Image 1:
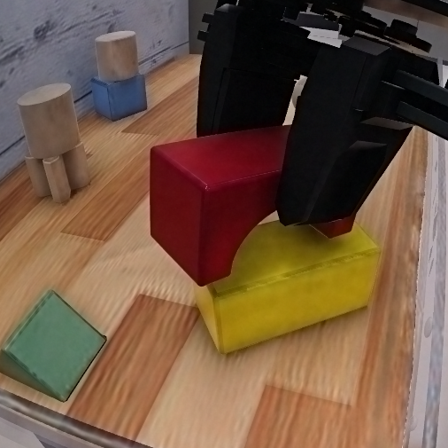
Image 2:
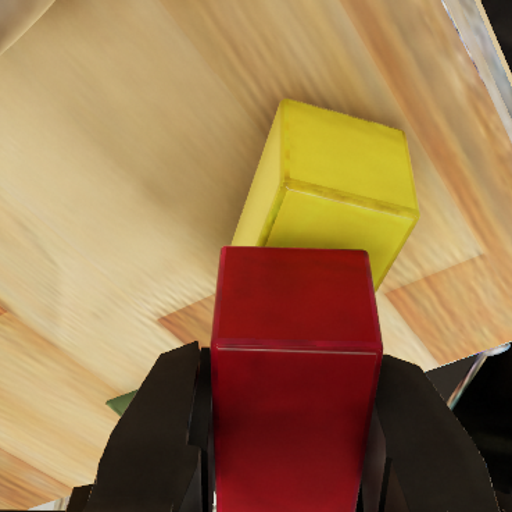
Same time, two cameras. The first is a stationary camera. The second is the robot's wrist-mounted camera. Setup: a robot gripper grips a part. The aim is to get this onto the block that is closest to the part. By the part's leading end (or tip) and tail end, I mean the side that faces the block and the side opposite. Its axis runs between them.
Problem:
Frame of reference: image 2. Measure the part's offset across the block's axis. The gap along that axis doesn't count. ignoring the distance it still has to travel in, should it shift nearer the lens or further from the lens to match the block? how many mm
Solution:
nearer the lens, 10.0 mm

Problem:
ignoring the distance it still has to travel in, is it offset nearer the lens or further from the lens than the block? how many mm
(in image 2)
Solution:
further from the lens, 10.0 mm

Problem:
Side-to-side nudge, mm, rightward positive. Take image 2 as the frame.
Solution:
3.9 mm

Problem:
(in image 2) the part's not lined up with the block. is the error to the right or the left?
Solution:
to the left

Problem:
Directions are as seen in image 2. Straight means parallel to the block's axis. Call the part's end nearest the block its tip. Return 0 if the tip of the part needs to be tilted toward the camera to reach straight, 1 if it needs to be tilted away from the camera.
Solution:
0

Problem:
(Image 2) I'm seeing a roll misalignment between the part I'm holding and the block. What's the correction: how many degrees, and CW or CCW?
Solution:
15° CW

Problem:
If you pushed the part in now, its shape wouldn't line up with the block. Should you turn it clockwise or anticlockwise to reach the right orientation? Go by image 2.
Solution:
Turn it clockwise.
